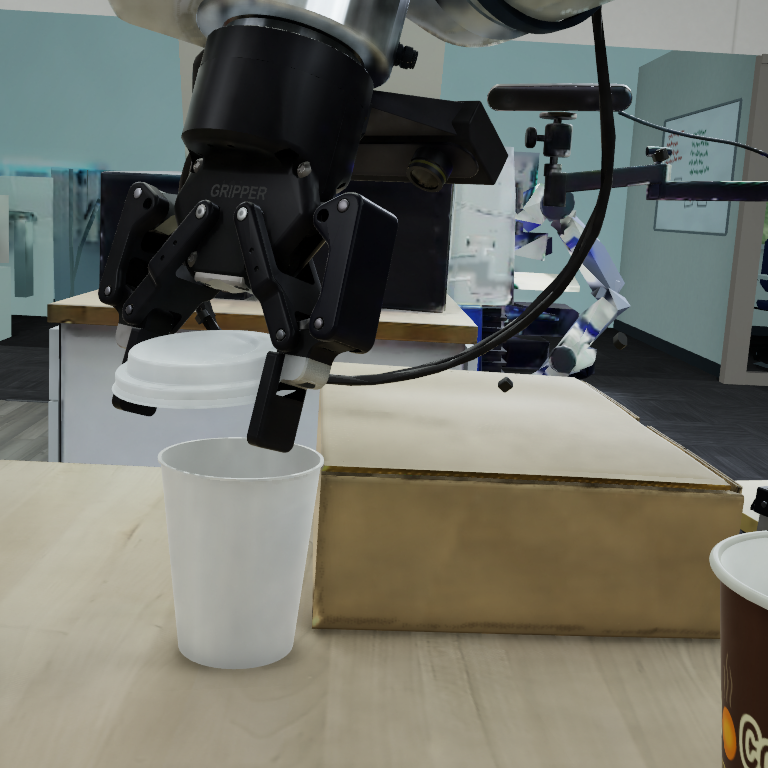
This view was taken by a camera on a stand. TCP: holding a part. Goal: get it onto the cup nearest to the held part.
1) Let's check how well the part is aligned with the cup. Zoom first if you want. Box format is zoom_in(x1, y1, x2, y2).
zoom_in(0, 220, 430, 650)
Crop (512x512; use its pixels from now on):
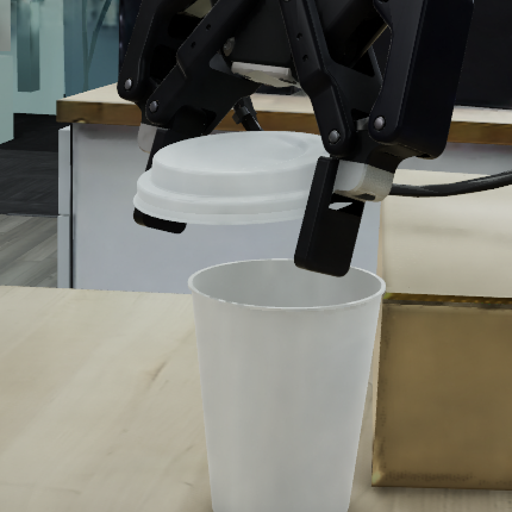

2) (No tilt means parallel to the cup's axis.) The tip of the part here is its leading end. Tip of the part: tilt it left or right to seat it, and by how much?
Left by 4.6°

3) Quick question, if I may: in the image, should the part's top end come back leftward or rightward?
It should come back 4.6° rightward.

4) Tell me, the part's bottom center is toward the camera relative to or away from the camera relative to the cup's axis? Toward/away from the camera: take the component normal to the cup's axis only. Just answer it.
Toward

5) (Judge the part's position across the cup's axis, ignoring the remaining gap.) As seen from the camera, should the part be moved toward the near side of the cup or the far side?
far

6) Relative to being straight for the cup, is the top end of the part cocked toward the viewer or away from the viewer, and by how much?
Toward the viewer, 4.7°

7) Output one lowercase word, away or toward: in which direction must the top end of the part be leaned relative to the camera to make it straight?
away
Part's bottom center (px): [251, 192]
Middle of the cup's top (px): [287, 281]
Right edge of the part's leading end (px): [366, 186]
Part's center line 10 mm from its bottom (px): [249, 165]
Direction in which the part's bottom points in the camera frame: [0.01, 0.96, 0.26]

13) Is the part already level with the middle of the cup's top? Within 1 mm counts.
No
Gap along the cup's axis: 39.4 mm
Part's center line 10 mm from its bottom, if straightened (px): [252, 164]
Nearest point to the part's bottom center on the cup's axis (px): [290, 182]
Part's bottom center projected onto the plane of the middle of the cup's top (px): [248, 297]
